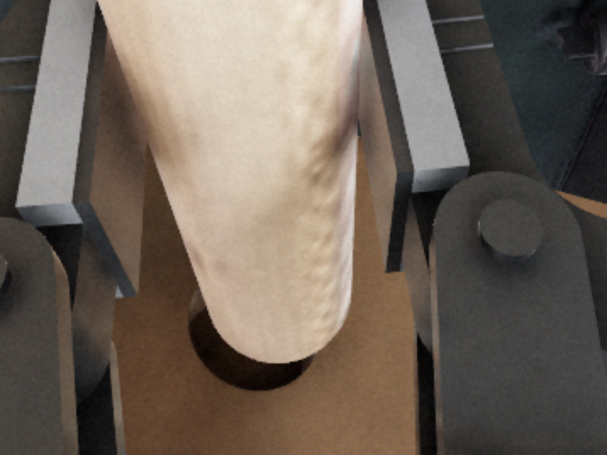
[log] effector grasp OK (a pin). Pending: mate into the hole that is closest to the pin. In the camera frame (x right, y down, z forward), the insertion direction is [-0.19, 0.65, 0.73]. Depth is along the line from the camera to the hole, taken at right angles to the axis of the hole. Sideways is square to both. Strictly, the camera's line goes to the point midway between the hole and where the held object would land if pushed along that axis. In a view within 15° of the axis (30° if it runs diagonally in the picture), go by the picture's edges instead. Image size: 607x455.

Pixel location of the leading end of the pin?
(279, 291)

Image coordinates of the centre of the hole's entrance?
(256, 320)

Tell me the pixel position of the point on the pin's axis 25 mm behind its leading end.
(270, 234)

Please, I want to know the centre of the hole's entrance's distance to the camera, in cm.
18.2 cm

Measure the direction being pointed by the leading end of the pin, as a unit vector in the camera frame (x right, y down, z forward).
[0.05, 0.62, 0.78]

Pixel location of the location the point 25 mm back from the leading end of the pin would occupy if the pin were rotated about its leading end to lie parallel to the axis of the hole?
(305, 227)

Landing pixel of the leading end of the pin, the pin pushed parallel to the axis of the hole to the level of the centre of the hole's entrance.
(258, 340)

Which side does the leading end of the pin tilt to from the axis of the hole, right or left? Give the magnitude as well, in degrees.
right, 11°

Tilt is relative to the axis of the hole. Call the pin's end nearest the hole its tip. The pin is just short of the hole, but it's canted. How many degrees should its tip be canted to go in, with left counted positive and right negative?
+11°

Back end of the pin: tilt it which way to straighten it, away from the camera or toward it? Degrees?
Away from the camera, 8°

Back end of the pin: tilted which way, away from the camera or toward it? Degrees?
Toward the camera, 8°

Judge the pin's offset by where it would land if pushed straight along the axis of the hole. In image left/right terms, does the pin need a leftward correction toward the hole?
Yes

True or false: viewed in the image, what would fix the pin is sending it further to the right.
False

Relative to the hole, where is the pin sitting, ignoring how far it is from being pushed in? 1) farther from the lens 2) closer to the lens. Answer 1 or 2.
2

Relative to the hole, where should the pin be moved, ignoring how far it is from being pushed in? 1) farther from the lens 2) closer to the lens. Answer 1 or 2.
1
